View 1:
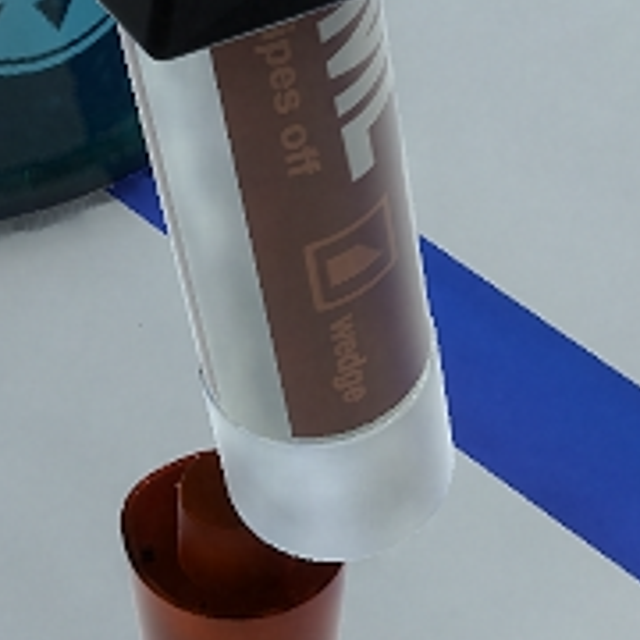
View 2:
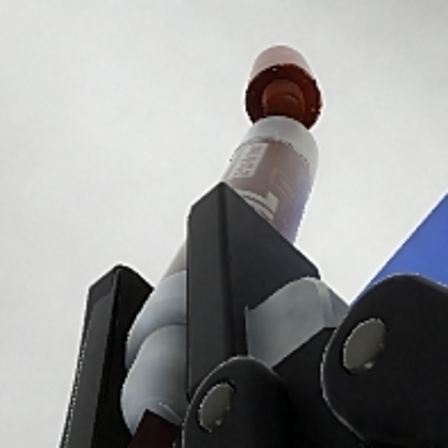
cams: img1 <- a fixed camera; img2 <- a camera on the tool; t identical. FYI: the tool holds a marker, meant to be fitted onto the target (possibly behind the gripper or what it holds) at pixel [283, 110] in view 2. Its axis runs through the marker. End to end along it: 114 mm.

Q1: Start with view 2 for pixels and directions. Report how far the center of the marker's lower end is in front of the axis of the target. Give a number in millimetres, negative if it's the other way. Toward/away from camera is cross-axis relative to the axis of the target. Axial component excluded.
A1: -8.4
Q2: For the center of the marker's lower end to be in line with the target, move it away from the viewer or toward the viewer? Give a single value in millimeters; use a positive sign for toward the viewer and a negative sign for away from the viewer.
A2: +8.4
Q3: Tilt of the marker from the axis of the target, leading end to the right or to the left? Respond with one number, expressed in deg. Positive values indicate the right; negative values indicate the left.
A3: +9
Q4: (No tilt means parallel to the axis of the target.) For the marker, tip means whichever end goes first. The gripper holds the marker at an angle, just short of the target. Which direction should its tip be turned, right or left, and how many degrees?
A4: Left, 9 degrees
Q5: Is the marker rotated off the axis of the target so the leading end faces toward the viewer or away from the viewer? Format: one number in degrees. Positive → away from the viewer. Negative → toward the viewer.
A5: +6
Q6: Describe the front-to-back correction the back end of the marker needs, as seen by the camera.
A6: Leaning away from the camera
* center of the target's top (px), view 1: (235, 486)
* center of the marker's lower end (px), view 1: (339, 465)
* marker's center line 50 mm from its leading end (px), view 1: (260, 66)
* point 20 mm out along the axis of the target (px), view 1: (229, 314)
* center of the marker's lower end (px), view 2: (279, 154)
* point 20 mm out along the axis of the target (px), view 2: (286, 144)
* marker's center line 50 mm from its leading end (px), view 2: (241, 242)
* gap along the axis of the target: 5.1 mm
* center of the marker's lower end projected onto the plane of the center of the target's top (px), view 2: (279, 145)
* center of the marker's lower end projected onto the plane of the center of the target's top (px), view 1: (339, 507)
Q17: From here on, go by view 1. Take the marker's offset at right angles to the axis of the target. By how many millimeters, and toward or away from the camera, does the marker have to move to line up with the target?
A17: 2.3 mm away from the camera.
